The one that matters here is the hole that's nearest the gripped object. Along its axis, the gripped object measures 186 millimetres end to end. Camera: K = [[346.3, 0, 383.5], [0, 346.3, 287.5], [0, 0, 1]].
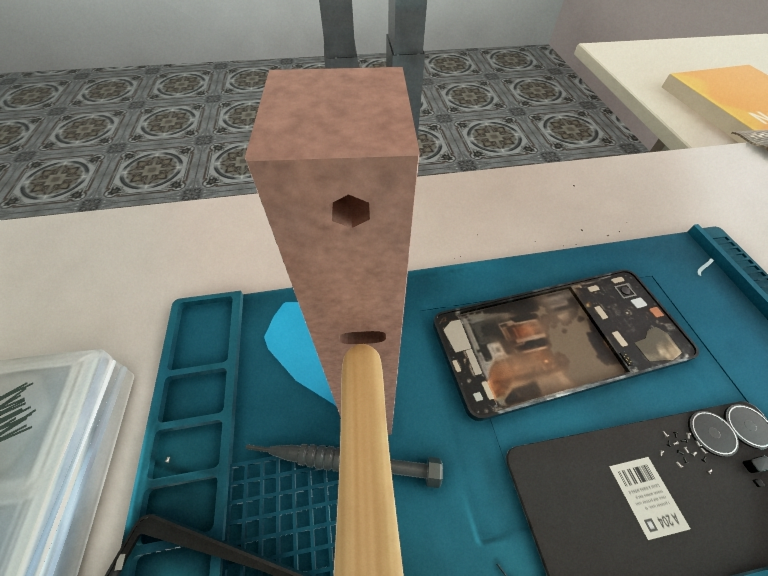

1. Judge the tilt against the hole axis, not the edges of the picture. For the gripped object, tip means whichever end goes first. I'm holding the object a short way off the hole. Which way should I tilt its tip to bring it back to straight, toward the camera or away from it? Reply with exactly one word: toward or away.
toward
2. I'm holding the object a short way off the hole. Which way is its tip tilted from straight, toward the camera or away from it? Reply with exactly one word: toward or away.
away
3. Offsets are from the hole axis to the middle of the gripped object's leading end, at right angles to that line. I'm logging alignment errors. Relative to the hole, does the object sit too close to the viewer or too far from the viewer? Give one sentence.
It sits too close to the viewer.
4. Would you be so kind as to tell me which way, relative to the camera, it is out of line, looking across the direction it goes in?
Toward the camera
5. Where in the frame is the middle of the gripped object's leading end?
(361,346)
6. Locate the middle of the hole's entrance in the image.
(362,337)
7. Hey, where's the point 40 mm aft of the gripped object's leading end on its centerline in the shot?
(366,529)
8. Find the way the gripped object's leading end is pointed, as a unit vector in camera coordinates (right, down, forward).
[-0.07, -0.73, 0.68]
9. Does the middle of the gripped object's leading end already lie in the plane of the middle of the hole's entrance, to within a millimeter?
No
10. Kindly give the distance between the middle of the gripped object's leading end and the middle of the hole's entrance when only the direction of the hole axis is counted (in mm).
6 mm
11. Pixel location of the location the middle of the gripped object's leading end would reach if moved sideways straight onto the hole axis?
(363,356)
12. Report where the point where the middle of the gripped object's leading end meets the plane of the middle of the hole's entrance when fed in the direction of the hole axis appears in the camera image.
(360,326)
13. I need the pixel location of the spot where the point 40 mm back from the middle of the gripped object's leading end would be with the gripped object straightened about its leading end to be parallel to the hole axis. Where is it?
(366,531)
